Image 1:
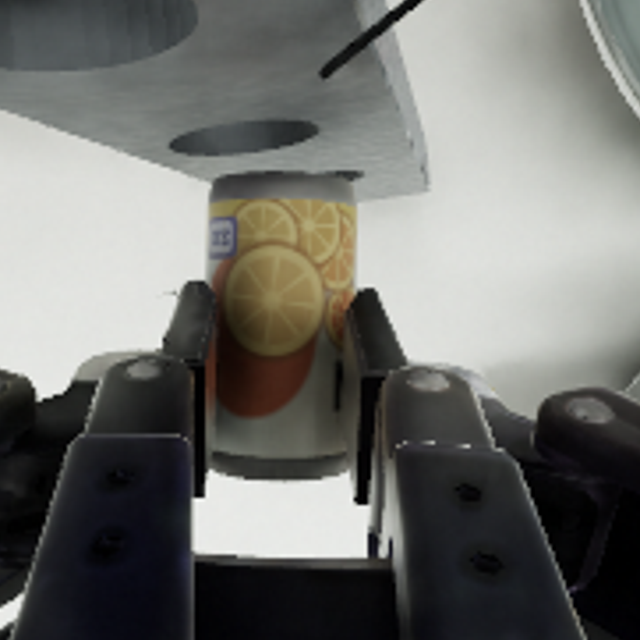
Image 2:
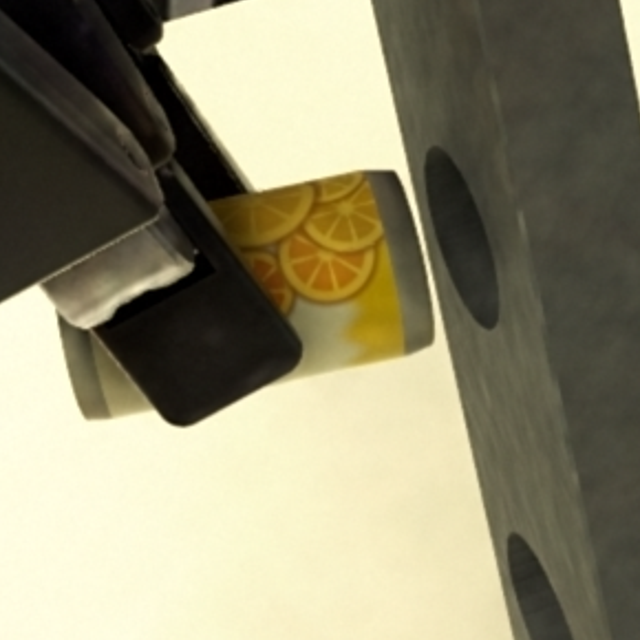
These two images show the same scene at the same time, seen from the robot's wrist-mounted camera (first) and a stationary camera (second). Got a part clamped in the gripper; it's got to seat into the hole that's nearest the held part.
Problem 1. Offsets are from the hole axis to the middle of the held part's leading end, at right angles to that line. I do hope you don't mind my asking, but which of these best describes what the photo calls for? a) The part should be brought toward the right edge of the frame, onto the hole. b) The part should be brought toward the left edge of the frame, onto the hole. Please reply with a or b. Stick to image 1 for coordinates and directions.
b

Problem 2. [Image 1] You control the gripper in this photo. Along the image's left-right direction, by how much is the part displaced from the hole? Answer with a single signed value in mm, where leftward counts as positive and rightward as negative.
-6.1 mm

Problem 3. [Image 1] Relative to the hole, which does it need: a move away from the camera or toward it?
away

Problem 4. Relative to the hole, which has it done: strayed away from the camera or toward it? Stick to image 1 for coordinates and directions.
toward

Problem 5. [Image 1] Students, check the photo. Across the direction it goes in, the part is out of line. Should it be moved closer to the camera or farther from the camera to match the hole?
Farther

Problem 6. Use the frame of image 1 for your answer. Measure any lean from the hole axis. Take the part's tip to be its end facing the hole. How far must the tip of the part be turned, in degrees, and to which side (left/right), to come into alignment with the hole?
8 degrees, left

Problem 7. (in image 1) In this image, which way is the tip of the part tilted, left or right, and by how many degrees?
Right, 8 degrees
